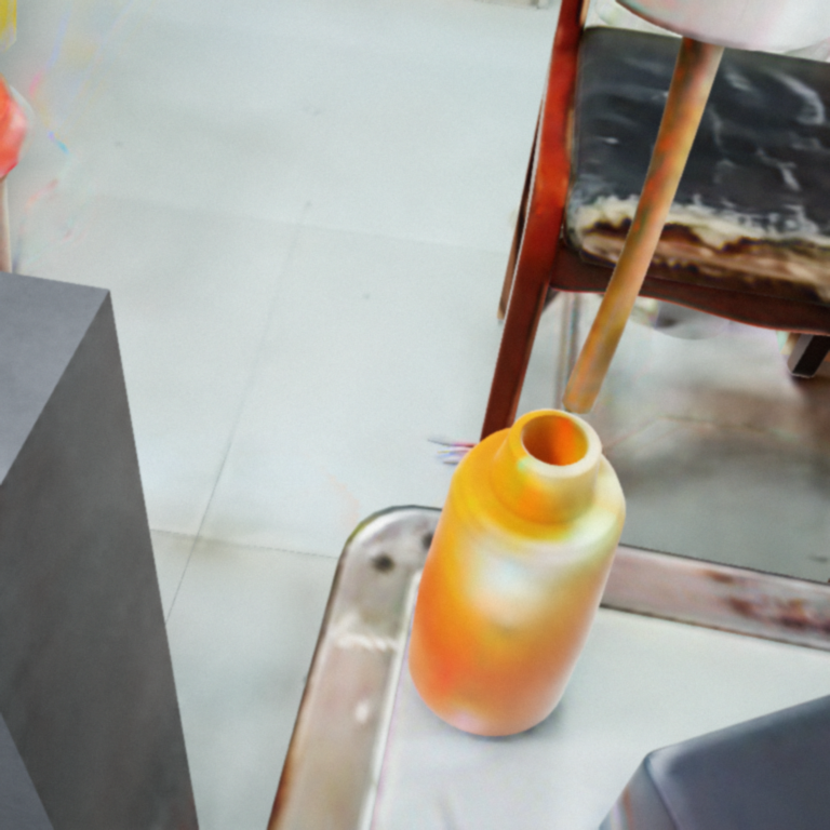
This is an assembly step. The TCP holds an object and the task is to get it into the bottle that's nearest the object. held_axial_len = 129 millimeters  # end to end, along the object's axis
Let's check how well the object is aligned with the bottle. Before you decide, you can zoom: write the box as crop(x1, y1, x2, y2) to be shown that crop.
crop(410, 280, 670, 540)
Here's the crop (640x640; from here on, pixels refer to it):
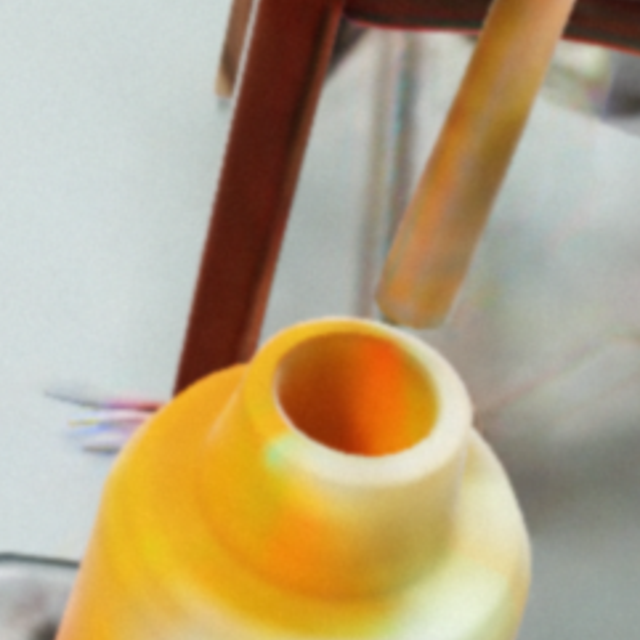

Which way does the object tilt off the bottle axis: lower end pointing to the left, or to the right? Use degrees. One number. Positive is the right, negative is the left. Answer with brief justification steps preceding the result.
Lower end at [411, 308]
30 mm back along its center line: [507, 41]
If it were straight, that would be at [497, 36]
The difference has a component of 10.7 px to the right
At about 13.4 px/mm, that's 10.7 / 13.4 = 0.8 mm
Its back end leans asin(0.8 / 30) = 2° that way, so its lower end points to the left
Answer: -2

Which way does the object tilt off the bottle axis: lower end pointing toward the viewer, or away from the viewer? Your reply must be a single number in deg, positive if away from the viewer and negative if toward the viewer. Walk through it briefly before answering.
If it were straight, the object would be seen about 46° from end-on
It's seen about 46° from end-on
Its back end leans 46 - 46 = 0°
Answer: 0

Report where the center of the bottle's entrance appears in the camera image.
[357, 394]

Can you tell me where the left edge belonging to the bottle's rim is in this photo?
[278, 370]

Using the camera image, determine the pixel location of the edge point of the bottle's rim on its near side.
[339, 453]

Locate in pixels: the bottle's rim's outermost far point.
[375, 338]

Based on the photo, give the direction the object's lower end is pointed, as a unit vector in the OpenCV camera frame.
[-0.12, 0.67, 0.74]

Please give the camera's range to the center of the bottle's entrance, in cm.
21.6 cm

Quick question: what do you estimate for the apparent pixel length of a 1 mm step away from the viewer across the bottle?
8.1

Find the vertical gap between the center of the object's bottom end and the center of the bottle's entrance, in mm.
12.6 mm

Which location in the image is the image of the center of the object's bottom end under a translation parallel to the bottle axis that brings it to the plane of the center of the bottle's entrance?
[379, 406]
